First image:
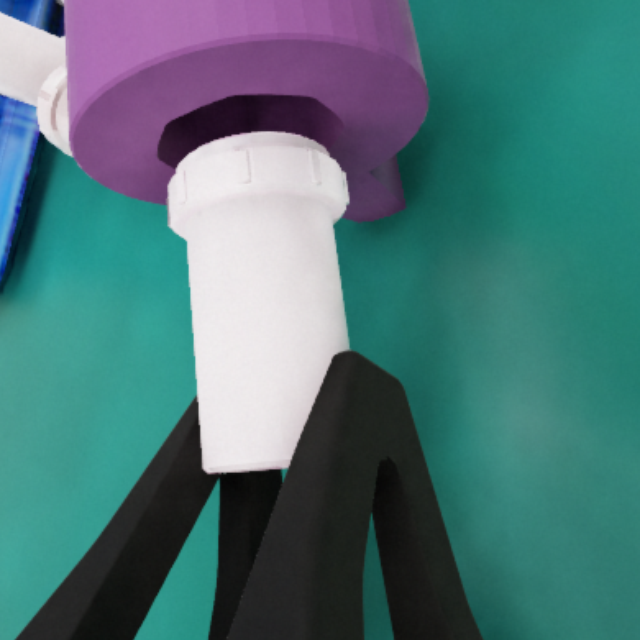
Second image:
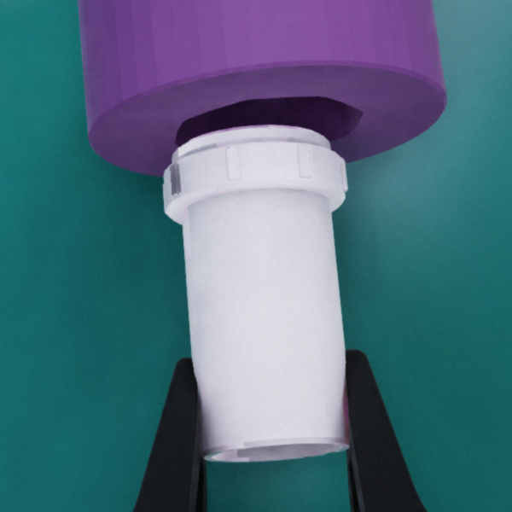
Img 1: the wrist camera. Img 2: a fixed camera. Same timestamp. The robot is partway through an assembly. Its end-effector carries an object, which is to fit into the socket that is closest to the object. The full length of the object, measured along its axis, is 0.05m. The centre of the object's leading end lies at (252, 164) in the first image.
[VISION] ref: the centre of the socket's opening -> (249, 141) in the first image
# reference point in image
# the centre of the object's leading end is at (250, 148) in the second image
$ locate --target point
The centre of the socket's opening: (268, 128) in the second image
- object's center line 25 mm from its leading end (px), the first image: (267, 304)
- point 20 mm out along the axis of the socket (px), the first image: (263, 254)
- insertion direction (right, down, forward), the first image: [-0.10, -0.94, 0.33]
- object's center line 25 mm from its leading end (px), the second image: (263, 294)
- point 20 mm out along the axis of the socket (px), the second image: (281, 245)
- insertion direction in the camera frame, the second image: [-0.10, -0.95, 0.30]
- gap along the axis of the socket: 0.002 m
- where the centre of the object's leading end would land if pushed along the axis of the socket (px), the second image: (249, 137)
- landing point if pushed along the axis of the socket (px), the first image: (251, 154)
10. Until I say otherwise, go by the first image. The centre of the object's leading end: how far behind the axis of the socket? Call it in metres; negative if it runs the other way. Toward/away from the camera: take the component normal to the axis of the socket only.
0.005
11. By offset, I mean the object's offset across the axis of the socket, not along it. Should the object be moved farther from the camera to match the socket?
No
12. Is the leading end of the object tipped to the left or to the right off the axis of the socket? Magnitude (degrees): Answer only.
1.1° right
